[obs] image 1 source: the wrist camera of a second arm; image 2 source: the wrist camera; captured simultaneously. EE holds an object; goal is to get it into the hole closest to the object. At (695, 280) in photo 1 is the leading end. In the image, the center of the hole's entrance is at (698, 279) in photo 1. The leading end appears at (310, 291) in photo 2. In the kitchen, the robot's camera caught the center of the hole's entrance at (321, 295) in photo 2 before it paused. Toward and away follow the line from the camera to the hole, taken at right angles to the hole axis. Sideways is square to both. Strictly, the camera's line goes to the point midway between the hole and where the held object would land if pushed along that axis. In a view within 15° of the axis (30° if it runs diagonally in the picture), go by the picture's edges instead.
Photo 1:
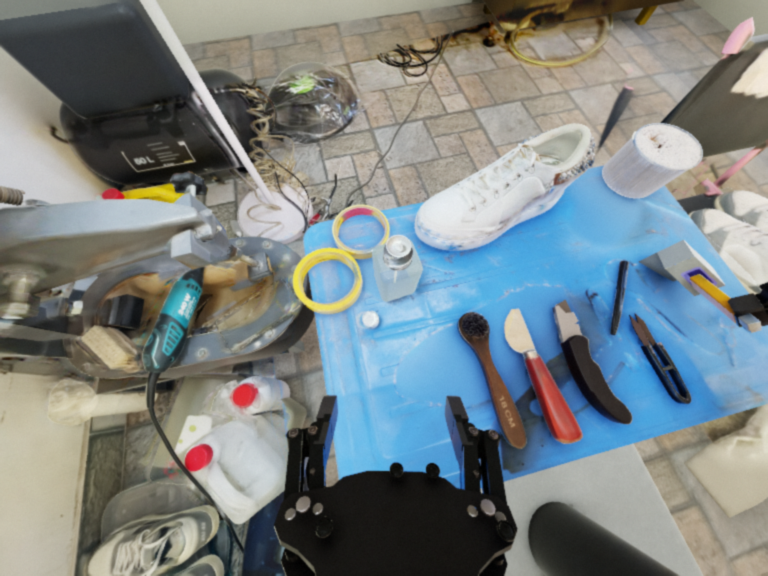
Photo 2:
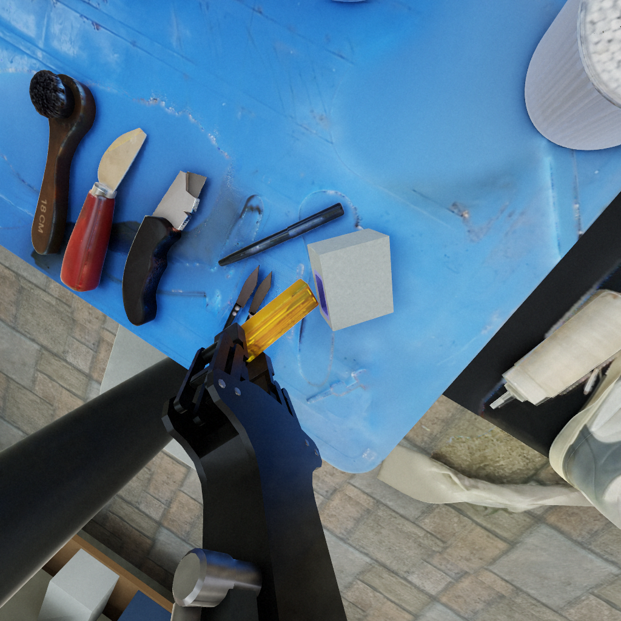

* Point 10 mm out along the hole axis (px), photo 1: (701, 283)
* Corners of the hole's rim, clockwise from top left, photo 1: (683, 274), (699, 268), (714, 283), (698, 289)
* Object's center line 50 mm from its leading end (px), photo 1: (729, 307)
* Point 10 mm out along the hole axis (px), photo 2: (308, 299)
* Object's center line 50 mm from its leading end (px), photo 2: (254, 336)
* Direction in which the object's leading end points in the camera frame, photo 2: [0.76, -0.63, 0.14]
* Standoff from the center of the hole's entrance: 7.0 mm
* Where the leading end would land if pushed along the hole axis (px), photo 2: (319, 288)
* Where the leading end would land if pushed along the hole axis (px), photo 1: (694, 277)
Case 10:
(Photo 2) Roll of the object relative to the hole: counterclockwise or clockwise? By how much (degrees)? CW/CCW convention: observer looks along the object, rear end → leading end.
Clockwise, 13°
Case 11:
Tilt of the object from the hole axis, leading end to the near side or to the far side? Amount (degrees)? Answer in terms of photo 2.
Far side, 1°
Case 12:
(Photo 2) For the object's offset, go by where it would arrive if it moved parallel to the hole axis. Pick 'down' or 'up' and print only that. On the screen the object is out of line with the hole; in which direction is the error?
up
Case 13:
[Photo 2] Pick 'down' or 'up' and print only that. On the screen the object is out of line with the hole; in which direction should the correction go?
down
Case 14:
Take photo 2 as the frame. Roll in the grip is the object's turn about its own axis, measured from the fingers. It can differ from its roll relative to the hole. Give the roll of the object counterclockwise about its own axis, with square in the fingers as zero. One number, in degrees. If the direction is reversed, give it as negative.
-8
